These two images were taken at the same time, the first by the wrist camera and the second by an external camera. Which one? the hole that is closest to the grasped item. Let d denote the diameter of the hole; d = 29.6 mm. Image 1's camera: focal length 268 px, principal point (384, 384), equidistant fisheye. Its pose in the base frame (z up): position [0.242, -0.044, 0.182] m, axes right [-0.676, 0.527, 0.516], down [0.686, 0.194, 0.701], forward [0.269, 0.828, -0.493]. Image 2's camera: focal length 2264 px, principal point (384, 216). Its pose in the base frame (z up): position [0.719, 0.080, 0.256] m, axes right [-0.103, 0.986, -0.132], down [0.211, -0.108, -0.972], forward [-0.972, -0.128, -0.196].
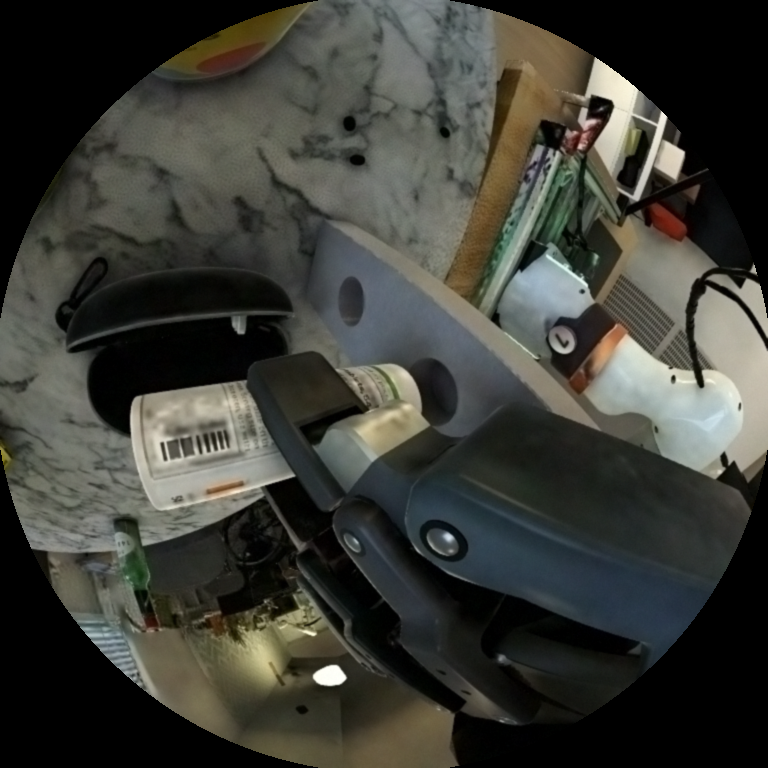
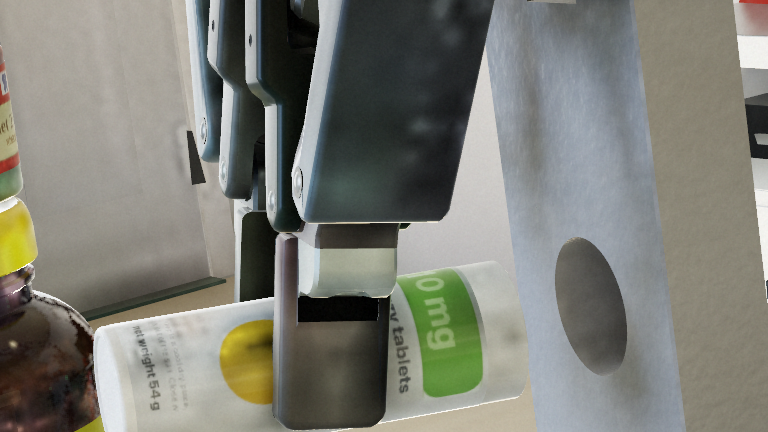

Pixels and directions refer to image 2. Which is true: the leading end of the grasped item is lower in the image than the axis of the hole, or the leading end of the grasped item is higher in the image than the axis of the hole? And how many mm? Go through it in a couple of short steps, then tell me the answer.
Leading end at (503, 329), hole at (590, 306)
Gap along the axis ≈ 20.3 mm
Pushed straight in, it lands at (589, 308)
Its miss has a component of 0.9 px toward the bottom of the picture
Scale that way ≈ 4.82 px/mm
Offset = 0.9 / 4.82 = 0.2 mm
Answer: lower, 0.2 mm
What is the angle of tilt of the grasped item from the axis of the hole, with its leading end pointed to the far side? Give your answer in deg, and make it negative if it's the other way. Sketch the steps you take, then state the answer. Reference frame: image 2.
Leading end at (503, 329)
50 mm back along its center line: (267, 370)
If it were straight, that would be at (278, 385)
The difference has a component of 8.5 px to the far side
At about 1.64 px/mm, that's 8.5 / 1.64 = 5.2 mm
Its rear end leans asin(5.2 / 50) = 6° that way, so its leading end points to the near side
Answer: -6
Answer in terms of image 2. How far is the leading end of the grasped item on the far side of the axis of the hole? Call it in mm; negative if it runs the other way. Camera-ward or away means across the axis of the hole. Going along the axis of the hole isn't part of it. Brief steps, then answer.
Image 2: leading end at (503, 329), hole at (590, 306)
Image 1: leading end at (392, 402), hole at (429, 392)
Let g be the gap along the axis, d the offset away from image 2's camera, and s the offset downward in image 2
s ≈ 0.2 mm
In image 2 it looks 18.3 mm out along the axis: 0.89 g + 0.45 d = 18.3
In image 1 it looks 14.4 mm out along the axis: 0.72 g - 0.47 d + 0.52 s = 14.4
Solving: g = 20.3 mm, d = 0.6 mm
Answer: 0.6
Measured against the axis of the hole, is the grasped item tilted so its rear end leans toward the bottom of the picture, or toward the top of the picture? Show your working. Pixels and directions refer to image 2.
Leading end at (503, 329)
50 mm back along its center line: (267, 370)
If it were straight, that would be at (278, 385)
The difference has a component of 16.8 px toward the top of the picture
At about 5.08 px/mm, that's 16.8 / 5.08 = 3.3 mm
Its rear end leans asin(3.3 / 50) = 4° that way, so its leading end points toward the bottom of the picture
Answer: up
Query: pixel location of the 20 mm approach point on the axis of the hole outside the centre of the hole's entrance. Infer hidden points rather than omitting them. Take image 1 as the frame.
(392, 403)
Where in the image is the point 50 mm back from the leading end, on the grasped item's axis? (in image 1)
(259, 431)
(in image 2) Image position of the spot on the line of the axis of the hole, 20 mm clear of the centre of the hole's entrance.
(505, 327)
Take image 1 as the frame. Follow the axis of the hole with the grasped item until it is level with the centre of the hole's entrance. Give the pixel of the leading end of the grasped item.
(429, 391)
